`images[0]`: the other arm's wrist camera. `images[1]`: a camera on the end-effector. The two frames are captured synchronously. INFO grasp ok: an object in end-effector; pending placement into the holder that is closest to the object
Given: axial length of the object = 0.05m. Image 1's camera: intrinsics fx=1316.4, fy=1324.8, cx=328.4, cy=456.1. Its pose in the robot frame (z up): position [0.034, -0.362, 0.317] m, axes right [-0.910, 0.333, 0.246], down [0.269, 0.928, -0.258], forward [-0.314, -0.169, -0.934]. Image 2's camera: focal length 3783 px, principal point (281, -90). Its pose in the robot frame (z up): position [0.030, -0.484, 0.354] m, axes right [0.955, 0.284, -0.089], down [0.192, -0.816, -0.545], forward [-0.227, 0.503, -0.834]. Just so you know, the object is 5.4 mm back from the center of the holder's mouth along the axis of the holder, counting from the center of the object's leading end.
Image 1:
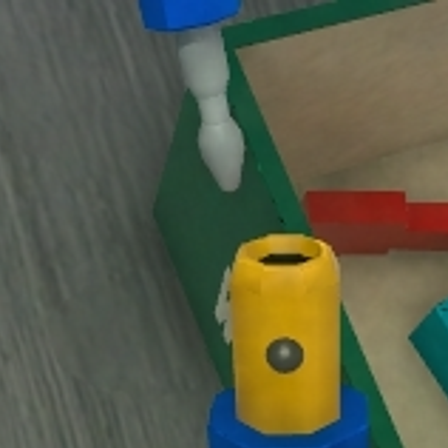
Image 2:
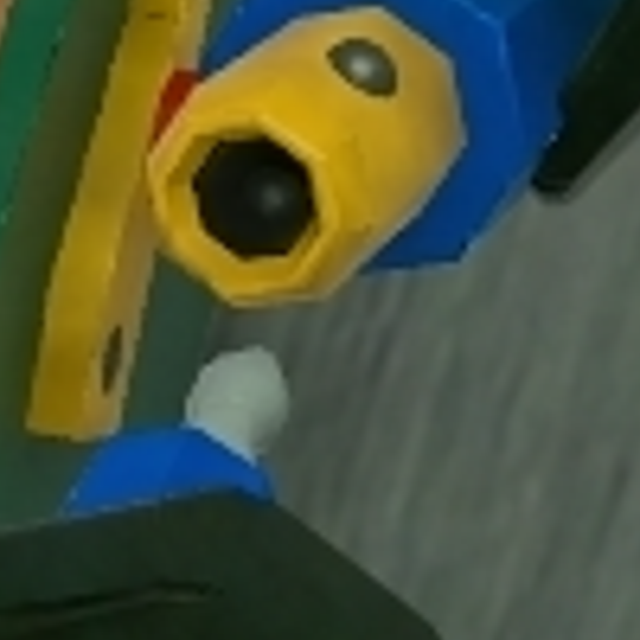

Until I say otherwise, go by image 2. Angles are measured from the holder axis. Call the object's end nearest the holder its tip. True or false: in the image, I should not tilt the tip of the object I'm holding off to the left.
True
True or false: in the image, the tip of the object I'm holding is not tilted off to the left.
False
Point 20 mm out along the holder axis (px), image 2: (88, 344)
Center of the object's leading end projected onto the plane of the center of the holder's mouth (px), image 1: (234, 241)
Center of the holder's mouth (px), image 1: (285, 251)
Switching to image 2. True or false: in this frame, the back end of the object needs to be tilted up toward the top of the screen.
True
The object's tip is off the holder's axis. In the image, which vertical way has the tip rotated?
Up
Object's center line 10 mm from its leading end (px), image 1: (210, 92)
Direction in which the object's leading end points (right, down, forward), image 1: [0.17, 0.85, 0.50]
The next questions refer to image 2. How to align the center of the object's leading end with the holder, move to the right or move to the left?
Left
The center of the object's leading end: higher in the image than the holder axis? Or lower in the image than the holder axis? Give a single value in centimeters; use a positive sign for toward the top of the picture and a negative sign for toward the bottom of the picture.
-0.57
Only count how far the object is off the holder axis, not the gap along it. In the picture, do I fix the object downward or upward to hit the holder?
Fix it upward in the picture.
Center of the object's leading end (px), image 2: (259, 363)
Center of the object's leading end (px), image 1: (231, 190)
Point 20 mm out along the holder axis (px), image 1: (274, 47)
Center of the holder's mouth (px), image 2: (242, 204)
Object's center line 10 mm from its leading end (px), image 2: (213, 454)
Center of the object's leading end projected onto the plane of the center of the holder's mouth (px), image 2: (296, 325)
